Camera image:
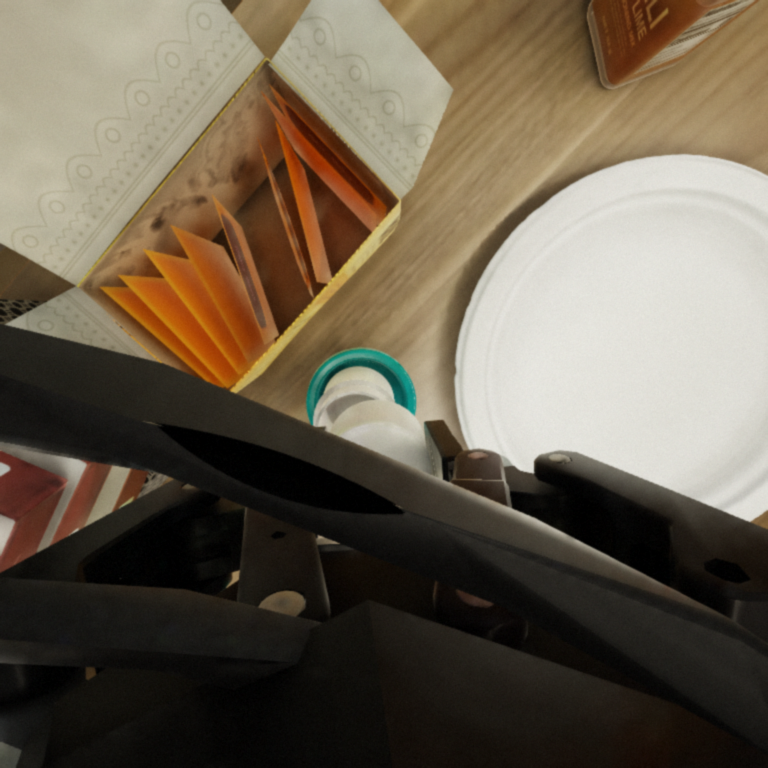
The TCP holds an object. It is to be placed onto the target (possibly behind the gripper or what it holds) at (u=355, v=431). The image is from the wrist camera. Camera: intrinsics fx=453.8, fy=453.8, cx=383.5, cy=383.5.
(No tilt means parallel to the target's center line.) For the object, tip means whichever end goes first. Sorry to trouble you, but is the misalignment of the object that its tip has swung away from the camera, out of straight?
No

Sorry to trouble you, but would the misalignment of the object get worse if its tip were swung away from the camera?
No

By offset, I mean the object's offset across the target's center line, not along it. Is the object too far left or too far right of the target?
right

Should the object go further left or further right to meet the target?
left

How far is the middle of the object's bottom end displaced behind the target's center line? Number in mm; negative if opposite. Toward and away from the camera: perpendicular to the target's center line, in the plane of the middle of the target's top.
+1

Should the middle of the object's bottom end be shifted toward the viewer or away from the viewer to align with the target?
toward

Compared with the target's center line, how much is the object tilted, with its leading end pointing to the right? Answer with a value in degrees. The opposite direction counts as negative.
-1

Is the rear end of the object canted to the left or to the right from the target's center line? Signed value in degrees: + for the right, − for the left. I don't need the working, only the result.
+1

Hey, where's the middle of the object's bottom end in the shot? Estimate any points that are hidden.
[376, 444]

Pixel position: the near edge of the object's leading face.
[379, 399]

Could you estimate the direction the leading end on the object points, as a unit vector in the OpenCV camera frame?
[-0.04, -0.32, 0.95]

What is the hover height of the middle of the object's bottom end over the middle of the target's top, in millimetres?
9

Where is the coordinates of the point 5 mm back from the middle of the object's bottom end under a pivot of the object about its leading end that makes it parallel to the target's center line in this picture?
[376, 449]

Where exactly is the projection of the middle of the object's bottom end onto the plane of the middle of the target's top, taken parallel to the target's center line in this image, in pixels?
[376, 435]

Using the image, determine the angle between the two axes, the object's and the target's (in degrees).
7
